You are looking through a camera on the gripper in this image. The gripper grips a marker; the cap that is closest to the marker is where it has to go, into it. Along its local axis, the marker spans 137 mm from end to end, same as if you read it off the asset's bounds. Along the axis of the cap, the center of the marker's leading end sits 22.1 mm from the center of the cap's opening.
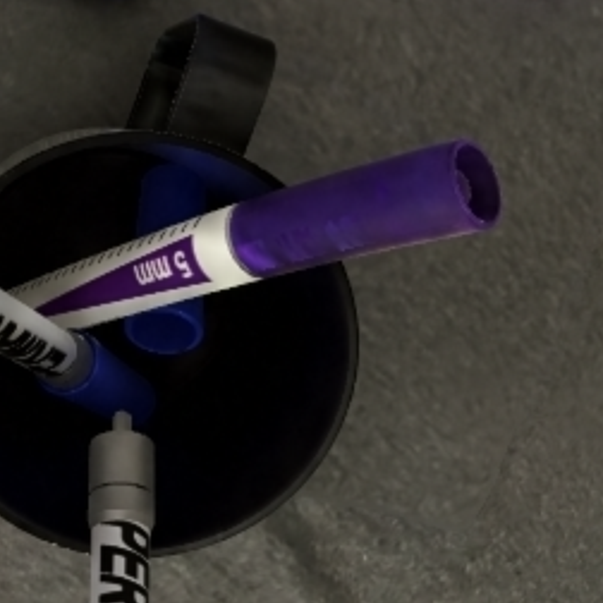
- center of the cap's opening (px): [163, 332]
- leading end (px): [122, 412]
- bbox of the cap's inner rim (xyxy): [130, 311, 196, 351]
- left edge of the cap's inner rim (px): [130, 328]
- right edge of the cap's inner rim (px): [197, 336]
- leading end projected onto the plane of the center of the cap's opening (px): [131, 326]
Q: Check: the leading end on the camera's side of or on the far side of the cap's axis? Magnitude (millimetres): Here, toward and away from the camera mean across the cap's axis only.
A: camera's side, 0.8 mm
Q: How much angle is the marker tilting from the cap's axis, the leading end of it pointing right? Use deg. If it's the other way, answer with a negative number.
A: -5
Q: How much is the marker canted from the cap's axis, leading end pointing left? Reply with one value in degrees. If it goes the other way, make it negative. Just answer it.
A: 5
